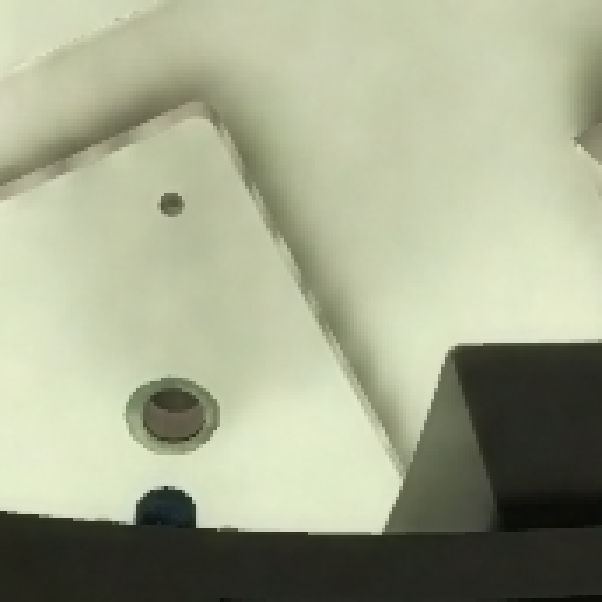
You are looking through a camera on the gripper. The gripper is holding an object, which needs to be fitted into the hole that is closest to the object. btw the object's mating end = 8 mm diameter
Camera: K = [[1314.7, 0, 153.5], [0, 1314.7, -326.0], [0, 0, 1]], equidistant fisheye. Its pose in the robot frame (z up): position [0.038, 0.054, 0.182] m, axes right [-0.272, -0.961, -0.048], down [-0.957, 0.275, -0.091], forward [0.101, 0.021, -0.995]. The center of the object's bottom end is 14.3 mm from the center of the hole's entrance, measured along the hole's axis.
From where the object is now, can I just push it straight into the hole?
Not yet. Swing the object's back end 4.1° away from the viewer, pivoting on its leading end. Shift the object 8 mm toward the viewer. Then push it straight in.

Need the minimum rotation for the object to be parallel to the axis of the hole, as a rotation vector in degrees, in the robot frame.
[-2, -4, 0]

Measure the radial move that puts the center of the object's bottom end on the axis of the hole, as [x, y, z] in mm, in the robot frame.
[7.2, -2.5, 0.0]

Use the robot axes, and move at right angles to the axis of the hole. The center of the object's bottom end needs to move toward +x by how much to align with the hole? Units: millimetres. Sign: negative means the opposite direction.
7
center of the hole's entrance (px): (173, 416)
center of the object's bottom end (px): (166, 510)
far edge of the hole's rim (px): (171, 443)
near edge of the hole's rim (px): (175, 388)
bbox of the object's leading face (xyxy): [135, 485, 196, 536]
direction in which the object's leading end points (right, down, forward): [0.04, 0.16, 0.99]
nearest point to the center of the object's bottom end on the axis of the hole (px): (170, 463)
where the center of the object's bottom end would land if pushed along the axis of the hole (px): (170, 461)
